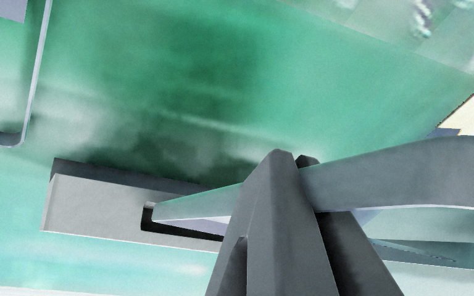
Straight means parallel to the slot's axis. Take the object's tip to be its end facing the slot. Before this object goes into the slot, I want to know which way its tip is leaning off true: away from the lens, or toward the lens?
Away from the lens
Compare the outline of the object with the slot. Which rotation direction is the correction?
Counterclockwise
